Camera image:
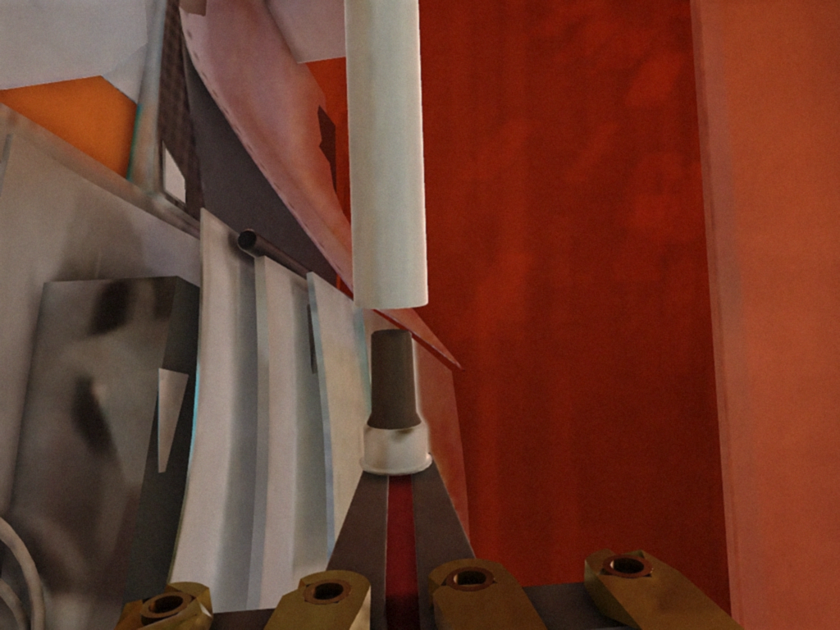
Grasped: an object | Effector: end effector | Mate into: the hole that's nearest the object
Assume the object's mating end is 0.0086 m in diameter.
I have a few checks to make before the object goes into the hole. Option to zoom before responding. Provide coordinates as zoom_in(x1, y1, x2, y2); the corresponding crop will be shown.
zoom_in(310, 290, 550, 530)
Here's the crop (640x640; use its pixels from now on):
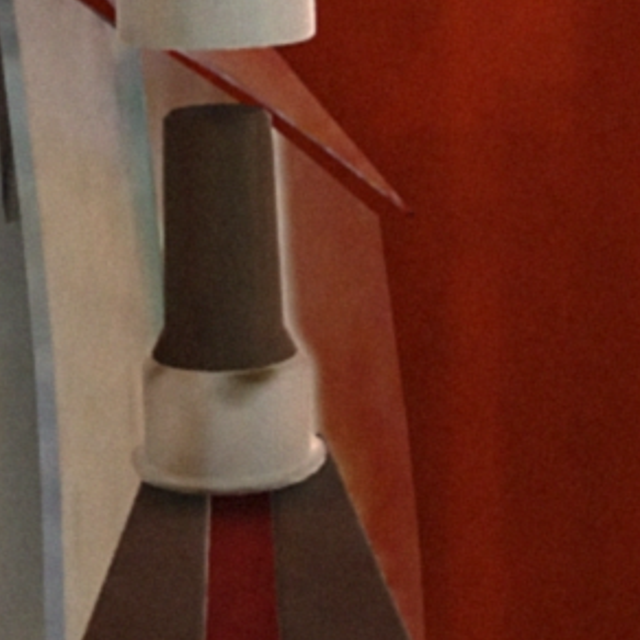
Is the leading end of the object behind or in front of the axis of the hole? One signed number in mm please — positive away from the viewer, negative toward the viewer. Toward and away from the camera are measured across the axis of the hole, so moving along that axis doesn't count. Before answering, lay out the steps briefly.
Leading end at x=216, y=109, hole at x=216, y=37
Gap along the axis ≈ 5.3 mm
Pushed straight in, it lands at x=213, y=40
Its miss has a component of 2.5 px toward the viewer
Scale that way ≈ 1.38 px/mm
Offset = 2.5 / 1.38 = 1.8 mm
Answer: -1.8
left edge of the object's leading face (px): x=161, y=111
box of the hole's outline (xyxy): [130, 28, 302, 47]
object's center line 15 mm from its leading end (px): x=223, y=304
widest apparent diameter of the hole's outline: 172 px
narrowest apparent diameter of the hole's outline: 18 px
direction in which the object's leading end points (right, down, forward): [-0.03, -0.99, -0.12]
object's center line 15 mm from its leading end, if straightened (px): x=224, y=304
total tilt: 0 degrees
